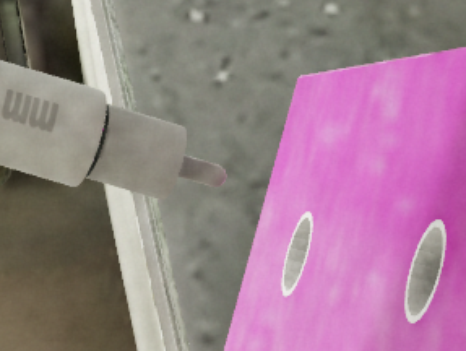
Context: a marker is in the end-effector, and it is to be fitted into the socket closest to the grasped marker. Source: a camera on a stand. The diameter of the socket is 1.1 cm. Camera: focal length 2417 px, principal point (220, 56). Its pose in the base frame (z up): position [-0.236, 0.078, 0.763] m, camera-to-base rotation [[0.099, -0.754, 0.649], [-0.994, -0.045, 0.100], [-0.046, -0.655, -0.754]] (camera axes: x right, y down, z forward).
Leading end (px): (225, 179)
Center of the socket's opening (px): (425, 271)
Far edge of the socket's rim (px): (412, 267)
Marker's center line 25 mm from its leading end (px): (31, 121)
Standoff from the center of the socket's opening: 25 mm
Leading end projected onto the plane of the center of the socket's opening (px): (414, 233)
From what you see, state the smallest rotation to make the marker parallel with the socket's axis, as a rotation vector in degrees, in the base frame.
[-4, 1, -2]
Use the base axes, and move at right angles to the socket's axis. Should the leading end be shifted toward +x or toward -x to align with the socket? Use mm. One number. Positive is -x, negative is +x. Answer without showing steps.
9
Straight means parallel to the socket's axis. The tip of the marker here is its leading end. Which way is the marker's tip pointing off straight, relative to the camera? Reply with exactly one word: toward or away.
away
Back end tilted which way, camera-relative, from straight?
Toward the camera.
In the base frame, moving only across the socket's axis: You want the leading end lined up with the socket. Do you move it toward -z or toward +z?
+z
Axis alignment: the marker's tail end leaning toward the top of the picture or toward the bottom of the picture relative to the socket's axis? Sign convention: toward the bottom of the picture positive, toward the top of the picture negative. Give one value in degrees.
-1
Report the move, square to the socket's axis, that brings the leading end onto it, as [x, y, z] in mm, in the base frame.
[-8.5, -1.6, 4.0]
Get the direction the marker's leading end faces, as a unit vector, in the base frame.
[0.04, -0.90, -0.42]
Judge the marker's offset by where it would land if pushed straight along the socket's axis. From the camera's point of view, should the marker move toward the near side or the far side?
Toward the near side.
